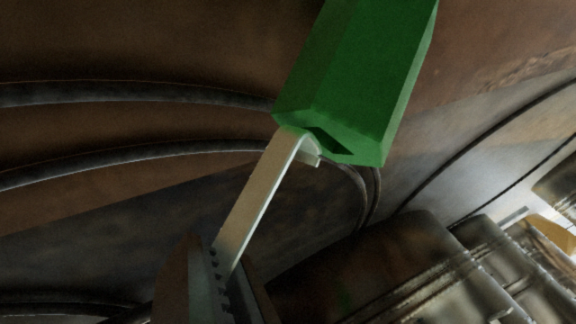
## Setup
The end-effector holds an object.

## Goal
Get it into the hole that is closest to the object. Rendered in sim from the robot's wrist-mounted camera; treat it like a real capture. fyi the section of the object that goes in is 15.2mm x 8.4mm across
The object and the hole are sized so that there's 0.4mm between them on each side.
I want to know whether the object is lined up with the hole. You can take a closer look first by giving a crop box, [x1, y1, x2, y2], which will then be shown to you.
[150, 60, 390, 300]
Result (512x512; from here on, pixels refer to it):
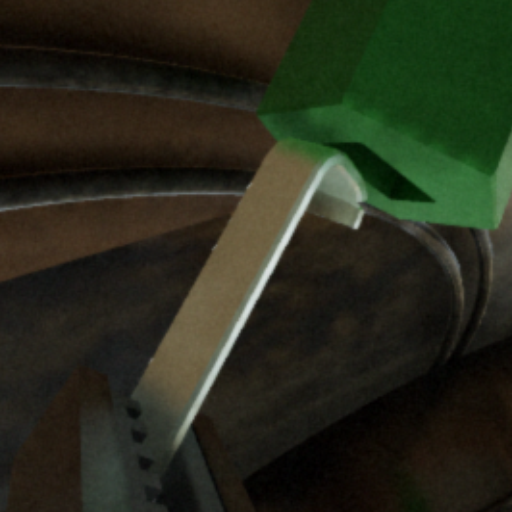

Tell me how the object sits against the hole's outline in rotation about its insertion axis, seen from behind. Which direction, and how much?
Clockwise, 21.2 degrees

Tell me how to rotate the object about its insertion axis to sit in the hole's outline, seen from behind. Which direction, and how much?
Counterclockwise, 21.2 degrees

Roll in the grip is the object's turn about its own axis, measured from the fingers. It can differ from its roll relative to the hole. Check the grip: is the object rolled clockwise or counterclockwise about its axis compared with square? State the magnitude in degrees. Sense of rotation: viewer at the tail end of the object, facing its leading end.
24.2° clockwise

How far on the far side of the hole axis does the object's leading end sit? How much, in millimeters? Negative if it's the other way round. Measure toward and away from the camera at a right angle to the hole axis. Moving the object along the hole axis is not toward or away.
-0.7

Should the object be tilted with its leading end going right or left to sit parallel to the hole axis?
left

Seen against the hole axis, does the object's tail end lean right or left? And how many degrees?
3.4° left

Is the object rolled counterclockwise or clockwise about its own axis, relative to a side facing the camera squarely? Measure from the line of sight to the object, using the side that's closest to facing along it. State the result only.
counterclockwise
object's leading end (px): (331, 159)
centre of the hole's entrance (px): (377, 173)
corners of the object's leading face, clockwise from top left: (286, 128), (339, 141), (373, 188), (325, 174)
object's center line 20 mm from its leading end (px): (260, 293)
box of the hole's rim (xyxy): [314, 141, 438, 203]
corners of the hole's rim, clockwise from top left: (314, 143), (360, 141), (438, 203), (390, 199)
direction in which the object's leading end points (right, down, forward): [0.46, -0.87, 0.19]
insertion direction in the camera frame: [0.41, -0.89, 0.19]
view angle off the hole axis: 71.5°
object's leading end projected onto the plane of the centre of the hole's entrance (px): (334, 153)
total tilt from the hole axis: 3.4°
